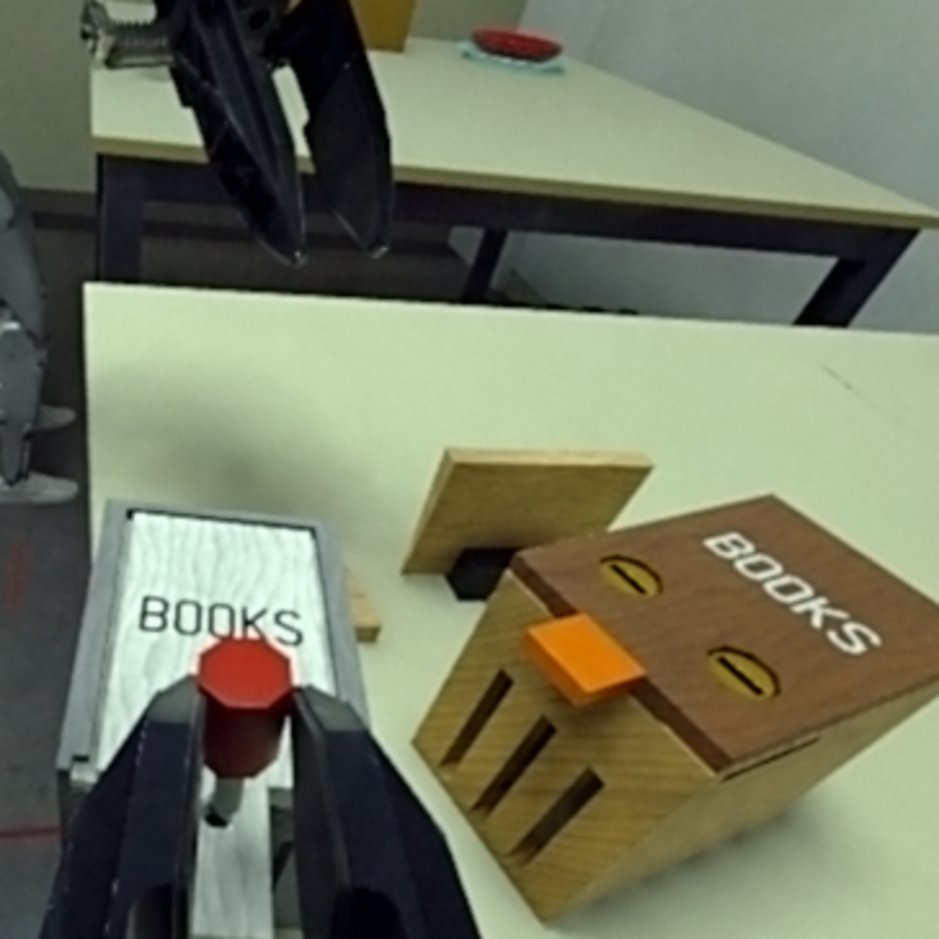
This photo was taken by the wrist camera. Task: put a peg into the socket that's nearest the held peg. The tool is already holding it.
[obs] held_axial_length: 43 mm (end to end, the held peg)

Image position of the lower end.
(225, 812)

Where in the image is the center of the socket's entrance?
(218, 811)

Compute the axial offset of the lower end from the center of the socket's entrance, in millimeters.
12

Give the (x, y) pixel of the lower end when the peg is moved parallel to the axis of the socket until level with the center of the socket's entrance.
(217, 840)

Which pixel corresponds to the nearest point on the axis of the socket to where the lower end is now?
(226, 782)

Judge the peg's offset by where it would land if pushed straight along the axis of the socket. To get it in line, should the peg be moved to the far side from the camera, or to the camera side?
To the far side from the camera, 7 mm.

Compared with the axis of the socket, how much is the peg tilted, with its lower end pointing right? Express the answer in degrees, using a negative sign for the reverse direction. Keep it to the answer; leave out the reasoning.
3.9

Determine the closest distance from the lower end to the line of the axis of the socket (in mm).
7
